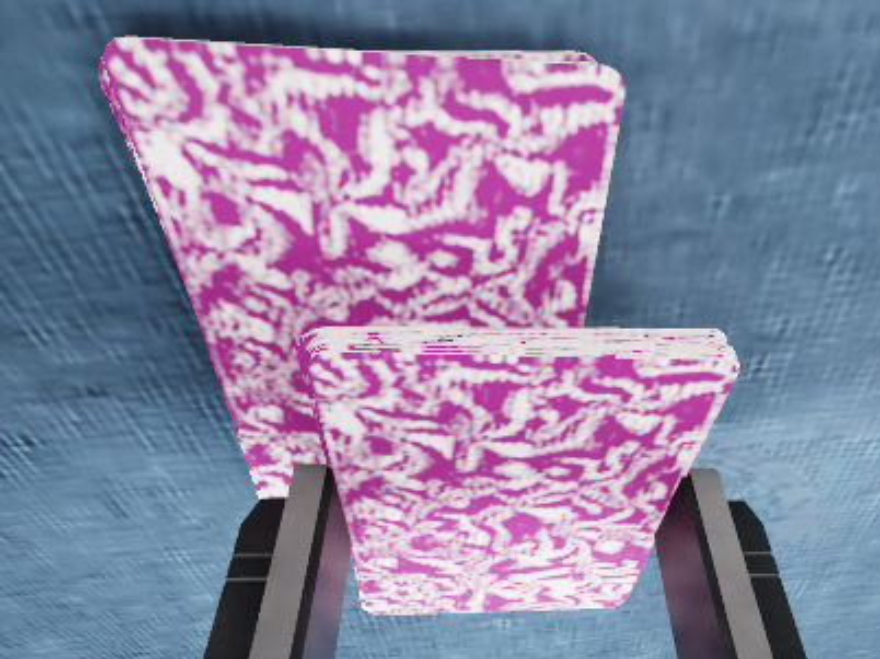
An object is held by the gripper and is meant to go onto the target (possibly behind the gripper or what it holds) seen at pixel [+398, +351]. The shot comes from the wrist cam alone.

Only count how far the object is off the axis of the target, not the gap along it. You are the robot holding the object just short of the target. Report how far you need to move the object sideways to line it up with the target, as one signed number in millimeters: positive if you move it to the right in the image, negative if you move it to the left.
-18.3 mm

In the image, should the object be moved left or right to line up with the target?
Left

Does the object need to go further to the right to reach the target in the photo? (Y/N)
N

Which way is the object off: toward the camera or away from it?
Away from the camera, 27.0 mm.

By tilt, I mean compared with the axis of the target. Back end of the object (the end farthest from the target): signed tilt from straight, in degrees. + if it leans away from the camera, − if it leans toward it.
4°

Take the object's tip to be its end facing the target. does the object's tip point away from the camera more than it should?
no

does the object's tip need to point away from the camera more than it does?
yes
